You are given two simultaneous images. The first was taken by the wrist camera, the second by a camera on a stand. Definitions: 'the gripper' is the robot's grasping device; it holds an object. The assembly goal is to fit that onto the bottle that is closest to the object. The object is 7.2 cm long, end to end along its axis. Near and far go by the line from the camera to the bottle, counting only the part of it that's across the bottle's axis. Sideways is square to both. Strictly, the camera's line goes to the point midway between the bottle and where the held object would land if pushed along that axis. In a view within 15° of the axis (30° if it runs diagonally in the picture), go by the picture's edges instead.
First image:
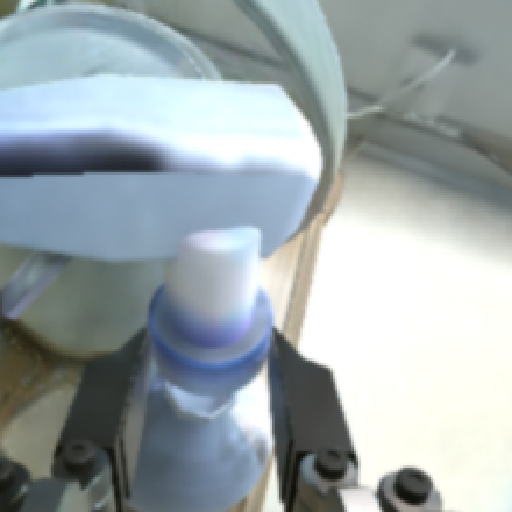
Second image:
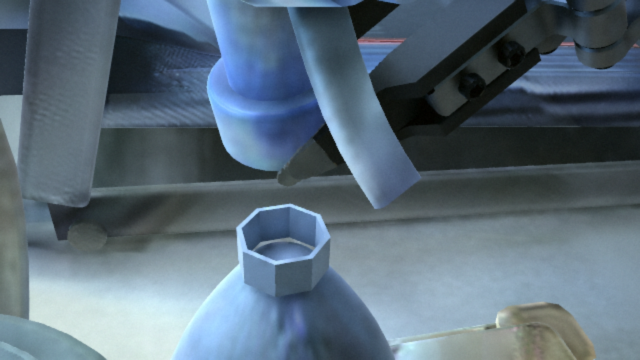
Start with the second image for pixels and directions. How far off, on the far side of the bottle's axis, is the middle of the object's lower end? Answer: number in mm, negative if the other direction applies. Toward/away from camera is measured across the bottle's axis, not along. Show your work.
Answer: The second image: leading end at [286, 124], bottle at [283, 232]
The first image: leading end at [210, 344], bottle at [203, 380]
Let g be the gap along the axis, d the offset away from the second image's camera, and s the offset to the right in the second image
s ≈ 0.9 mm
In the second image it looks 26.4 mm out along the axis: 0.77 g + 0.64 d = 26.4
In the first image it looks -2.6 mm across the axis (right is positive): 1.0 d - 0.02 s = -2.6
Solving: g = 36.4 mm, d = -2.6 mm
Answer: -2.6
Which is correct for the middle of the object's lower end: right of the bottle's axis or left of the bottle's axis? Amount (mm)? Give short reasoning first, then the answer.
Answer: Leading end at [286, 124], bottle at [283, 232]
Gap along the axis ≈ 36.6 mm
Pushed straight on, it lands at [286, 238]
Its miss has a component of 3.1 px right
Scale that way ≈ 3.54 px/mm
Offset = 3.1 / 3.54 = 0.9 mm
Answer: Right, 0.9 mm
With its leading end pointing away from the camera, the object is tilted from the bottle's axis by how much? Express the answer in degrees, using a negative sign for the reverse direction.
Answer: +11
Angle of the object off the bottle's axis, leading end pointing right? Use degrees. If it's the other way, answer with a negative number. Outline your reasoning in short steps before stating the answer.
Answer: Leading end at [286, 124]
30 mm back along its center line: [265, 14]
If it were straight, that would be at [286, 1]
The difference has a component of 20.8 px left
At about 4.74 px/mm, that's 20.8 / 4.74 = 4.4 mm
Its top leans asin(4.4 / 30) = 8° that way, so its leading end points right
Answer: +8
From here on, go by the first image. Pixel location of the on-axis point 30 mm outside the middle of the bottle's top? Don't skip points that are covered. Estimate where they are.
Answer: [216, 353]
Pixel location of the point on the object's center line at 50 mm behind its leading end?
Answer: [213, 211]
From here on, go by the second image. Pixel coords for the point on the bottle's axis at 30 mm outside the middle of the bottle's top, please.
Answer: [283, 141]
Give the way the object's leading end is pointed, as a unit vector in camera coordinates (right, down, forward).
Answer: [0.10, 0.69, 0.72]
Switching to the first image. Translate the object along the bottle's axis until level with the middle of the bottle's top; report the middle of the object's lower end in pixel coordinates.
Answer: [196, 379]
